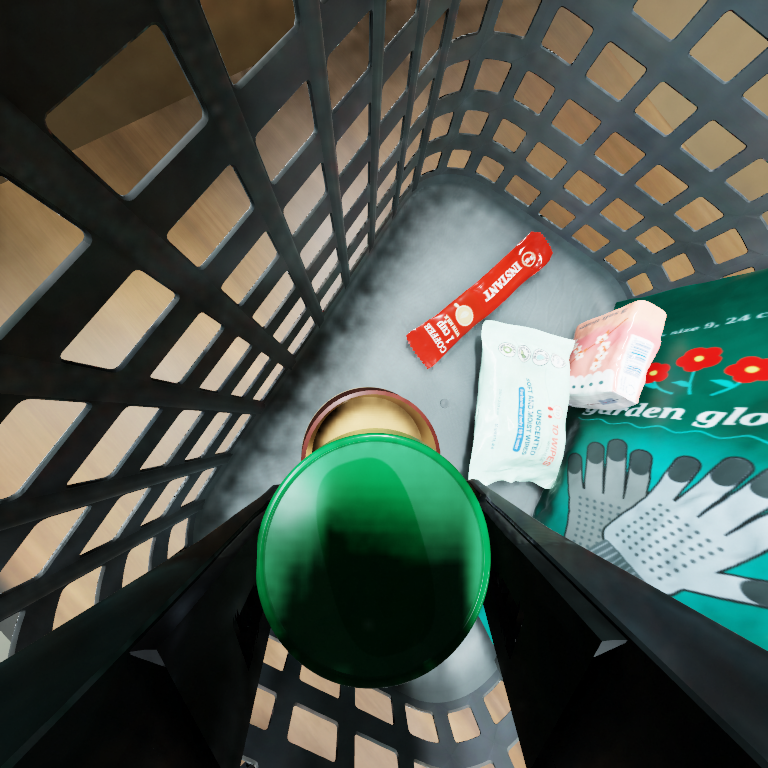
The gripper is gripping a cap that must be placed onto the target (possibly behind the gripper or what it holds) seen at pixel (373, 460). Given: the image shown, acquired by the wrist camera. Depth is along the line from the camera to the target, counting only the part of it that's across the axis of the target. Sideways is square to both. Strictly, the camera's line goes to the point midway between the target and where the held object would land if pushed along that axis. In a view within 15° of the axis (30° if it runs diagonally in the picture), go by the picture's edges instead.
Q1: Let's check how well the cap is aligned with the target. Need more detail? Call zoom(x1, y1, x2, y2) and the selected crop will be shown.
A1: zoom(220, 330, 610, 720)
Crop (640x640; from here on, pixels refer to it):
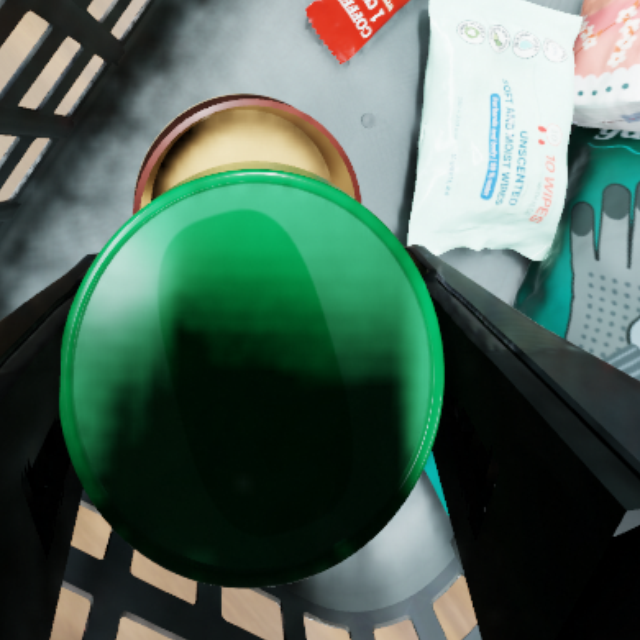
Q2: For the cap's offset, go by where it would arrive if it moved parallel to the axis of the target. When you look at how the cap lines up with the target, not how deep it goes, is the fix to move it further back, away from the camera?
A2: No
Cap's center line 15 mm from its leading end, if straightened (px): (264, 351)
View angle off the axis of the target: 13°
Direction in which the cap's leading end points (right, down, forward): [-0.03, 0.13, 0.99]
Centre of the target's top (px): (252, 214)
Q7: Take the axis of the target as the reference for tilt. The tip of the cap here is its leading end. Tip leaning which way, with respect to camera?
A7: Away from the camera.
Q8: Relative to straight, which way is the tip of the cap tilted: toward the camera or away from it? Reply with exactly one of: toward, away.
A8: away
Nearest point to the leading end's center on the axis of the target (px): (257, 223)
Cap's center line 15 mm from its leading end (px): (254, 350)
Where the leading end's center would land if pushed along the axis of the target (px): (249, 294)
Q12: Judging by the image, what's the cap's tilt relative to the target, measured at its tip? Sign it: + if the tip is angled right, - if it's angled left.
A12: 6°
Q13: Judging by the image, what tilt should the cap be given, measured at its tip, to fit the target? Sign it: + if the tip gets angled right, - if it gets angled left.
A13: -6°
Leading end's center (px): (254, 314)
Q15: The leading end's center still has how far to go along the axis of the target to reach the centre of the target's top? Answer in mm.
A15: Unclear from nearly end-on: roughly 2 to 14 mm. A look from the side would help.
